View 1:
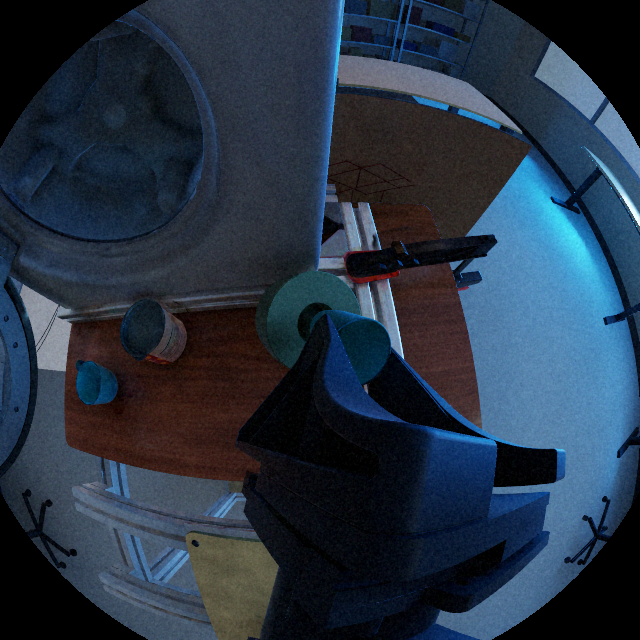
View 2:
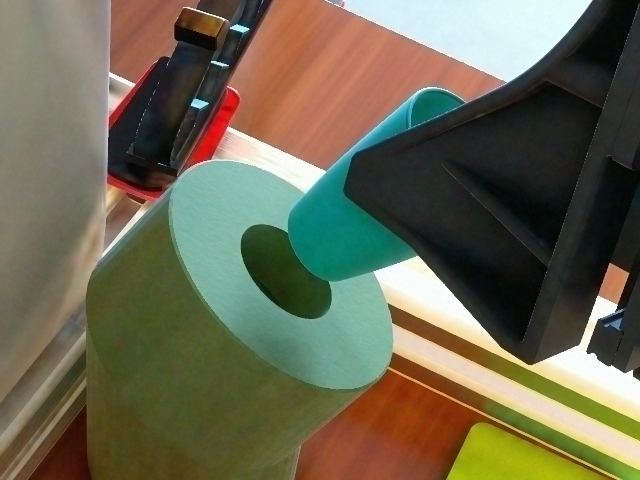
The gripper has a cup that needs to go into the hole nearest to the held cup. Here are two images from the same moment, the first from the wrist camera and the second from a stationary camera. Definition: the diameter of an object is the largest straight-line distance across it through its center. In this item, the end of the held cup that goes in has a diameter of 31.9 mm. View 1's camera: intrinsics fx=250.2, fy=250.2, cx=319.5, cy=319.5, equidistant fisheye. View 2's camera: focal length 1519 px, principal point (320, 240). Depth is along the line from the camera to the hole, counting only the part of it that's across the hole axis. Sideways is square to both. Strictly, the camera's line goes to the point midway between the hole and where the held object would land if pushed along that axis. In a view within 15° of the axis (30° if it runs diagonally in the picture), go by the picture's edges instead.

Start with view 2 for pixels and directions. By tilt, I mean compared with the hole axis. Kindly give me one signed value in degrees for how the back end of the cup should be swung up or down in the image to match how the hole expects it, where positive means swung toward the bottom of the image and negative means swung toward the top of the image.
-9°
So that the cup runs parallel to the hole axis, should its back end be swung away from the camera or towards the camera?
Away
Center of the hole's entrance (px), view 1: (317, 323)
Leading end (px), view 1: (326, 326)
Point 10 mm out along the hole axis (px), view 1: (323, 325)
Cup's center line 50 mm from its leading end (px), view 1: (356, 351)
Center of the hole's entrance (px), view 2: (286, 270)
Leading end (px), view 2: (318, 242)
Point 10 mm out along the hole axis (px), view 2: (308, 250)
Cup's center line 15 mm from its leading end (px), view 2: (355, 219)
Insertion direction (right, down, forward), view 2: [-0.63, 0.58, 0.52]
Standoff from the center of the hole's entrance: 13.7 mm
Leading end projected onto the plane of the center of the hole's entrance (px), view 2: (288, 270)
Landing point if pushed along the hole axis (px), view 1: (318, 324)
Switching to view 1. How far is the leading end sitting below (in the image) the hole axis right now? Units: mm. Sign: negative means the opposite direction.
0.1
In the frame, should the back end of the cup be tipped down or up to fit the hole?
up
